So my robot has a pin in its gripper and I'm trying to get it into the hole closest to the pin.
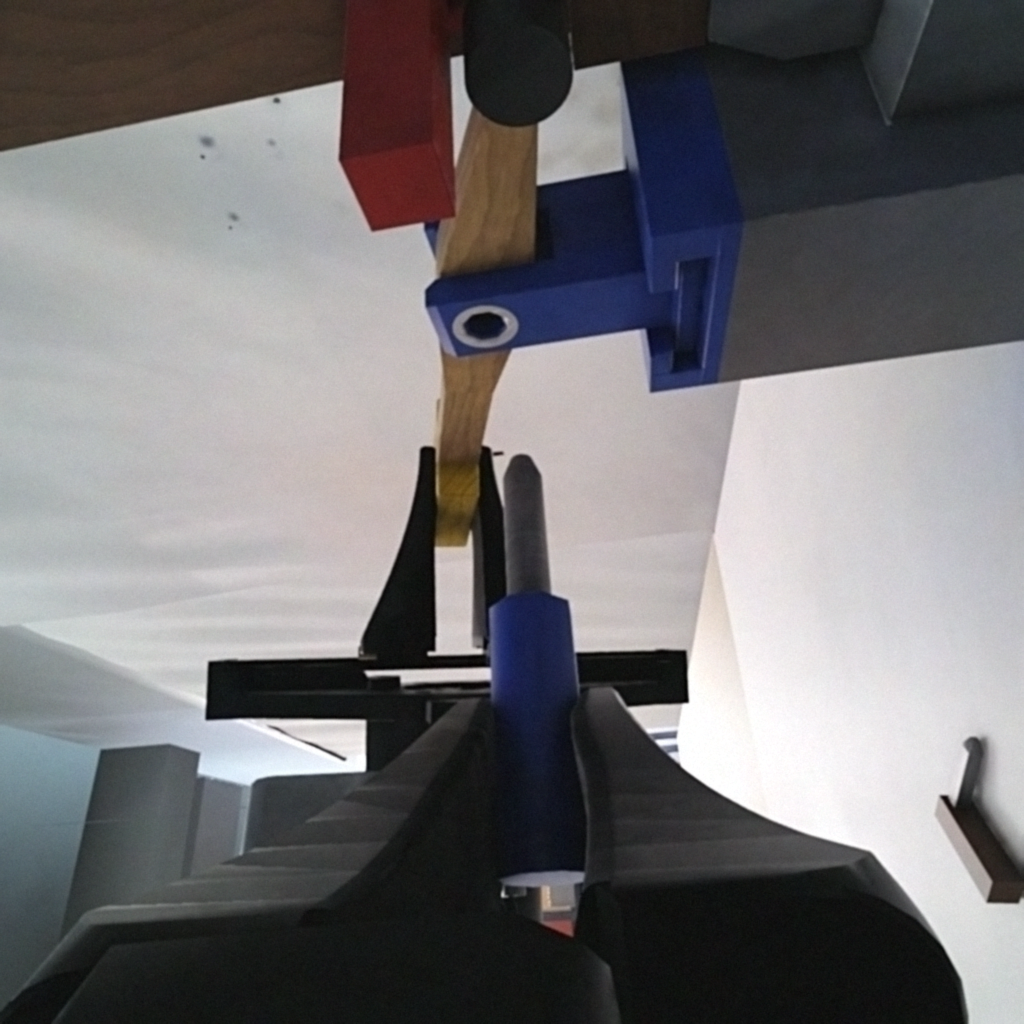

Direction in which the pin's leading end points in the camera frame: [-0.04, -0.82, 0.57]
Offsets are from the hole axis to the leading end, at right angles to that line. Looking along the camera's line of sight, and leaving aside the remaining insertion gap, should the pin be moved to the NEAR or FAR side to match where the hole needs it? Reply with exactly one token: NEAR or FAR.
FAR
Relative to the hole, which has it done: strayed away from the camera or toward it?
toward
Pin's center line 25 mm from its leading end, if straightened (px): (531, 575)
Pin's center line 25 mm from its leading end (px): (527, 565)
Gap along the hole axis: 36.8 mm
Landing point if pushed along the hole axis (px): (508, 314)
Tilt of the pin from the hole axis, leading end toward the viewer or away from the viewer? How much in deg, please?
11° away
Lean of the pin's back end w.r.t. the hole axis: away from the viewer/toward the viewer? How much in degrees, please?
11° toward
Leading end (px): (521, 459)
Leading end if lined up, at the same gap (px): (495, 470)
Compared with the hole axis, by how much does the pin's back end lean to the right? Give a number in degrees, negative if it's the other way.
-1
